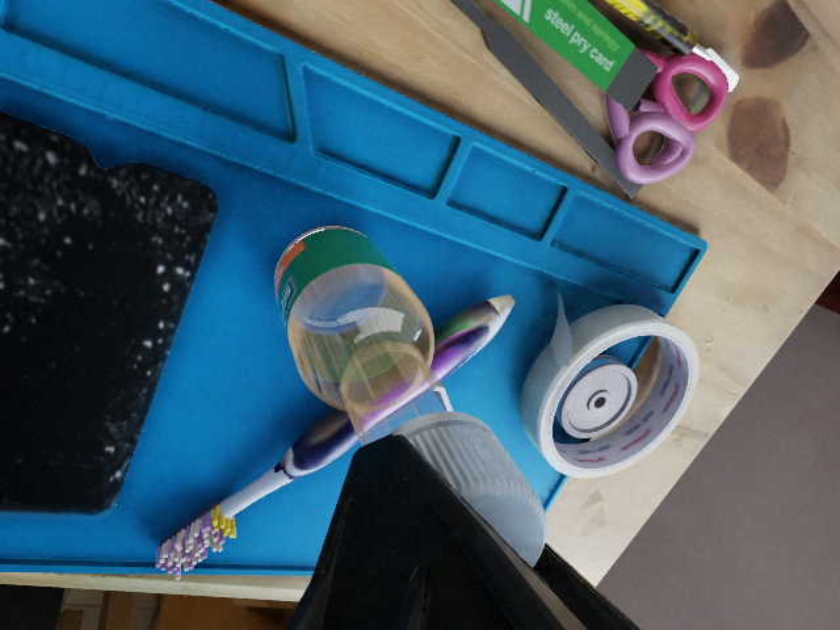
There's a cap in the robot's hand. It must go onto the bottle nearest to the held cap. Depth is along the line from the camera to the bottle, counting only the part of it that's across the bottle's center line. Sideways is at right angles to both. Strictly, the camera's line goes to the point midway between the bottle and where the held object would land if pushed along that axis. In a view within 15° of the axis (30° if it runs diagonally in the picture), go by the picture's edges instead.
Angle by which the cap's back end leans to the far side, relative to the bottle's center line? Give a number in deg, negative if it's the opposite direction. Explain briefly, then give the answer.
If it were straight, the cap would be seen about 48° from end-on
It's seen about 45° from end-on
Its back end leans 48 - 45 = 3° to the near side, so its leading end points to the far side
=> -3

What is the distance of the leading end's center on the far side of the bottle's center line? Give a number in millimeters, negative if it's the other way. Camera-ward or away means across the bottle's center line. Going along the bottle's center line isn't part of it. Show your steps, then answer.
Leading end at x=431, y=473, bottle at x=406, y=423
Gap along the axis ≈ 22.4 mm
Pushed straight on, it lands at x=400, y=412
Its miss has a component of 13.3 px to the near side
Scale that way ≈ 2.99 px/mm
Offset = 13.3 / 2.99 = 4.4 mm
=> -4.4

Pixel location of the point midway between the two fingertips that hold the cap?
x=463, y=469

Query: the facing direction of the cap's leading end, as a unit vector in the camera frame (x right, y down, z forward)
[-0.31, -0.41, 0.86]
